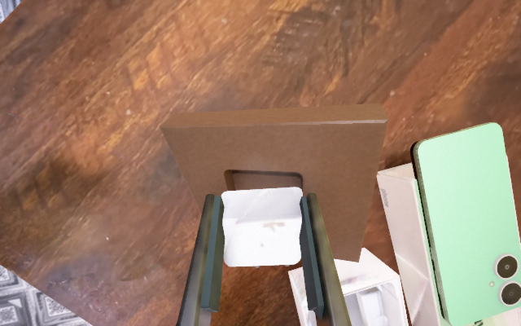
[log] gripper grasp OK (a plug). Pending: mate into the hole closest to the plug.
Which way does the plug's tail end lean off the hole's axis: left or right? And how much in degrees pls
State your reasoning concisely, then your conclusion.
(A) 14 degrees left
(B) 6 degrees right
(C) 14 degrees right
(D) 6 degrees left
Leading end at x=261, y=212
20 mm back along its center line: x=261, y=243
If it were straight, that would be at x=252, y=242
The difference has a component of 8.9 px right
At about 1.91 px/mm, that's 8.9 / 1.91 = 4.7 mm
Its tail end leans asin(4.7 / 20) = 14° that way, so its leading end points left
Answer: C
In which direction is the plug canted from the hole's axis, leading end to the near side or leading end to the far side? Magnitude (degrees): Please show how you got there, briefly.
Leading end at x=261, y=212
20 mm back along its center line: x=261, y=243
If it were straight, that would be at x=252, y=242
The difference has a component of 1.2 px to the near side
At about 1.01 px/mm, that's 1.2 / 1.01 = 1.2 mm
Its tail end leans asin(1.2 / 20) = 3° that way, so its leading end points to the far side
Answer: 3 degrees to the far side
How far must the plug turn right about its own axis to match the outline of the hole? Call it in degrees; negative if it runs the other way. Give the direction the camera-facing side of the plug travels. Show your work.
Across its leading end, its midline runs from x=224, y=214 to x=299, y=210
Matched to the hole, that would run from x=225, y=216 to x=299, y=209
So it's rolled about 4° right
Answer: -4
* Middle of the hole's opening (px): x=263, y=199
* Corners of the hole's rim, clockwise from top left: x=218, y=169, x=301, y=172, x=305, y=227, x=235, y=219
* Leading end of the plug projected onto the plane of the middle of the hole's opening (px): x=264, y=202
